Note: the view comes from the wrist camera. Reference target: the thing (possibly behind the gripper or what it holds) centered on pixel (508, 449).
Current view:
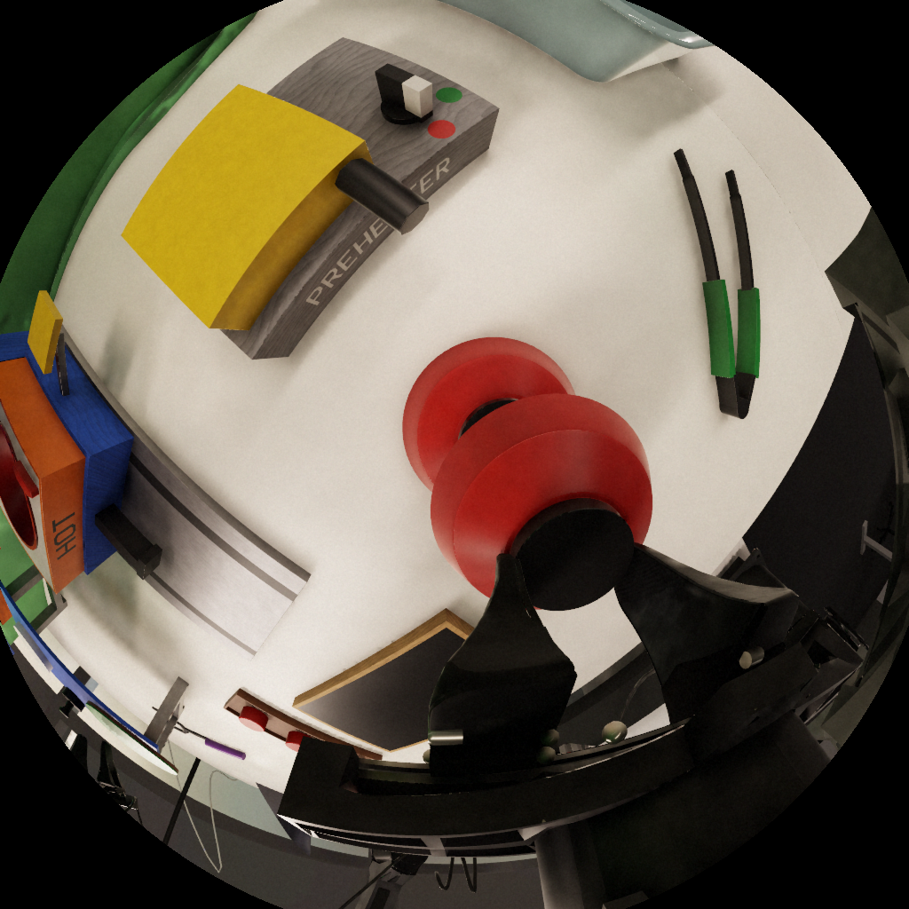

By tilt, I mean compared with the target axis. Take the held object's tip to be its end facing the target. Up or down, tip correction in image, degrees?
Down 2.1°
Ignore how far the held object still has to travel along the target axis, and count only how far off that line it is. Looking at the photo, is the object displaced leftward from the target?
No
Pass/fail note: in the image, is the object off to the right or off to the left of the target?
Off to the right
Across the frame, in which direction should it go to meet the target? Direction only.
left
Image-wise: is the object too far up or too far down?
Too far down
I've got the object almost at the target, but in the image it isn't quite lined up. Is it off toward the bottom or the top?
bottom
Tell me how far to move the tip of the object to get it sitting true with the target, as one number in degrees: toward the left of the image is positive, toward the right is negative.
2.0°
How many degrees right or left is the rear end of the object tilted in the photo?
2.0° left.
